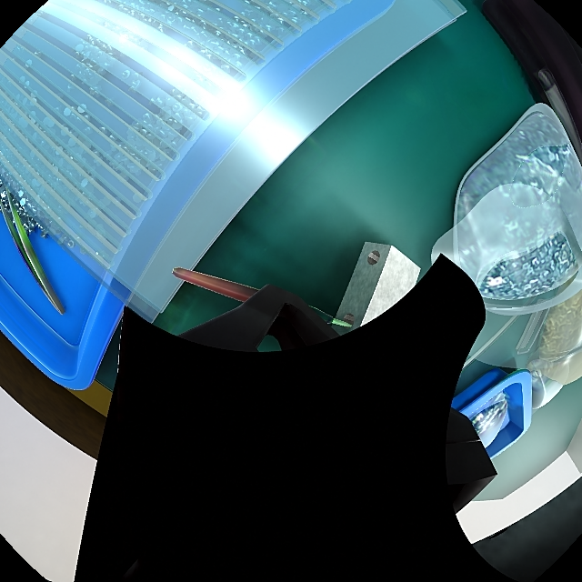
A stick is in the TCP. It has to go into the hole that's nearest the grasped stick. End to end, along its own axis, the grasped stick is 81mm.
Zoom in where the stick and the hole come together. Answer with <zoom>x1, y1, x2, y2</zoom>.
<zoom>280, 280, 380, 380</zoom>
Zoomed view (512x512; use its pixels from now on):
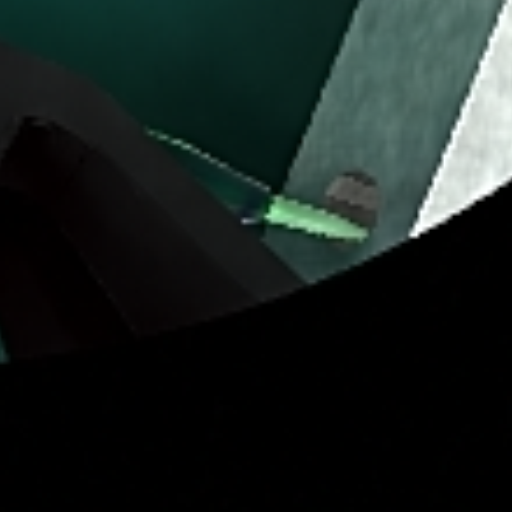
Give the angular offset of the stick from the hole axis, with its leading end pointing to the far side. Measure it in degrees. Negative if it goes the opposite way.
-3
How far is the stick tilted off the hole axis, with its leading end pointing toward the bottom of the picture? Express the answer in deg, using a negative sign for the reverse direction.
-1
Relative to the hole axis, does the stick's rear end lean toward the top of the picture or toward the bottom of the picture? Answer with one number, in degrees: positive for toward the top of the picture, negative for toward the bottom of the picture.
-1
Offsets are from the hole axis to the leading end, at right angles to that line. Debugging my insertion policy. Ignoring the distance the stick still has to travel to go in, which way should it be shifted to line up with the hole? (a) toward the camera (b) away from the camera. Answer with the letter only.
b
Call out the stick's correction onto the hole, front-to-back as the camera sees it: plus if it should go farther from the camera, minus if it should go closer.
+4.8 mm
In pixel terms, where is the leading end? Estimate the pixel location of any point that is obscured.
[362, 234]
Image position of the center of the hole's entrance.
[349, 209]
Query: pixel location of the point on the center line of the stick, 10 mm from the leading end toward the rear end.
[285, 211]
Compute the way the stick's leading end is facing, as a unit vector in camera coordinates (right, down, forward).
[0.81, 0.28, 0.51]
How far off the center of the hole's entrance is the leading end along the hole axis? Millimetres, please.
2.5 mm
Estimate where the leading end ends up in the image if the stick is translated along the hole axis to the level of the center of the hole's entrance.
[379, 239]
